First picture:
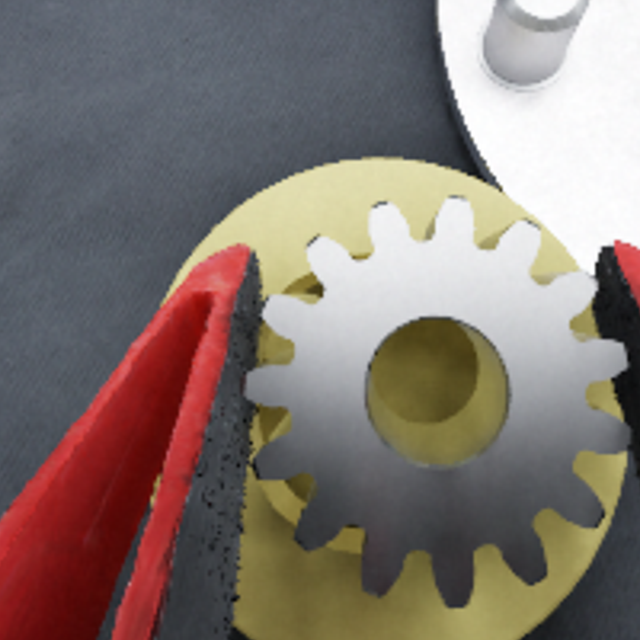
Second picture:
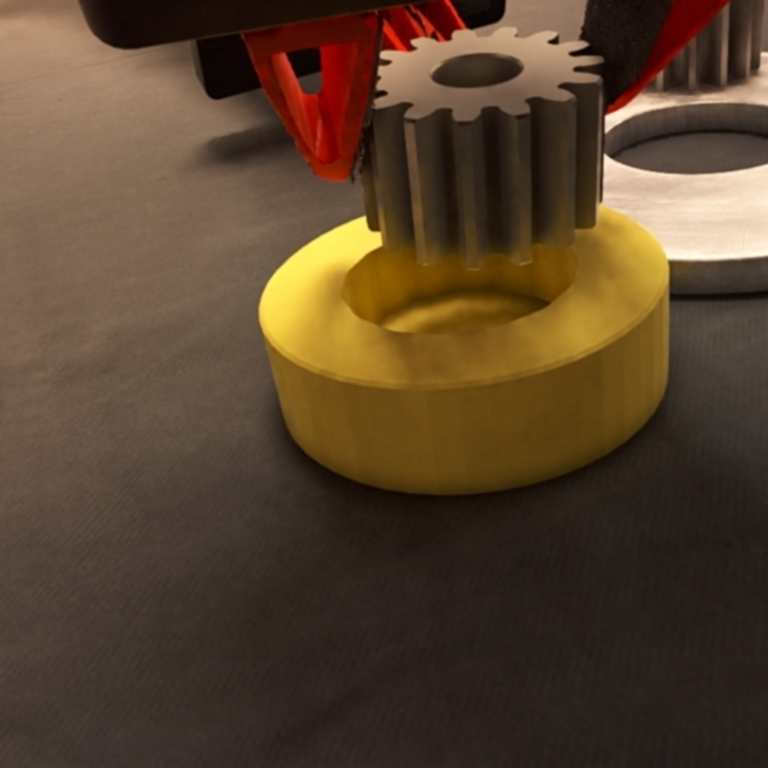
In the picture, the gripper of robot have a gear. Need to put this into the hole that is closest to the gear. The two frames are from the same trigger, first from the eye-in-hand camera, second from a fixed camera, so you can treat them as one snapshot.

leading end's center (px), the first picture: (424, 366)
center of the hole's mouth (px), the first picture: (379, 396)
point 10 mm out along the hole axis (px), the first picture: (376, 399)
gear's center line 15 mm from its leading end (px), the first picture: (431, 379)
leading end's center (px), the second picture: (482, 209)
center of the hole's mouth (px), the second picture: (457, 272)
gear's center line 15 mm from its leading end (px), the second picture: (479, 131)
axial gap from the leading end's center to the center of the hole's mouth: 9.2 mm
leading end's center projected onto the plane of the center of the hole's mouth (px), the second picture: (487, 255)
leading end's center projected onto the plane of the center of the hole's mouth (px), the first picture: (423, 366)
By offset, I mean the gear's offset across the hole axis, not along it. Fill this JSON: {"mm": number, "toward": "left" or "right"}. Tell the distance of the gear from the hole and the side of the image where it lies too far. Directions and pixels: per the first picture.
{"mm": 6.7, "toward": "right"}
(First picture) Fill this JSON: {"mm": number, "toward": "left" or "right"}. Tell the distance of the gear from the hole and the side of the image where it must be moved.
{"mm": 6.7, "toward": "left"}
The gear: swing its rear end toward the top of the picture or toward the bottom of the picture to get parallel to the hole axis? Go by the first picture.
up
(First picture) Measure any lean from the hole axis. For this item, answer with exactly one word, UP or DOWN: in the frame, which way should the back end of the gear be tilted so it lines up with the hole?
UP
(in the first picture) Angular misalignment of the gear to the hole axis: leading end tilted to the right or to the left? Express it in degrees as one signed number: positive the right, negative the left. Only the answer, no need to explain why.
-2
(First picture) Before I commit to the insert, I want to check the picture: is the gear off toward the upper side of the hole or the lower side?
It's off toward the upper side in the picture.
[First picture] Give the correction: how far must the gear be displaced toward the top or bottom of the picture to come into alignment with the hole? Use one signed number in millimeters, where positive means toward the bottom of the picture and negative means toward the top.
+4.3 mm
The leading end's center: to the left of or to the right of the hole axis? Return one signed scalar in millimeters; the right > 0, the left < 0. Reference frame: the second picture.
+5.7
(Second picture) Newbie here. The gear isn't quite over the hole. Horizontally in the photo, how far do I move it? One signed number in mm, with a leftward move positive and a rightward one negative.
+5.7 mm
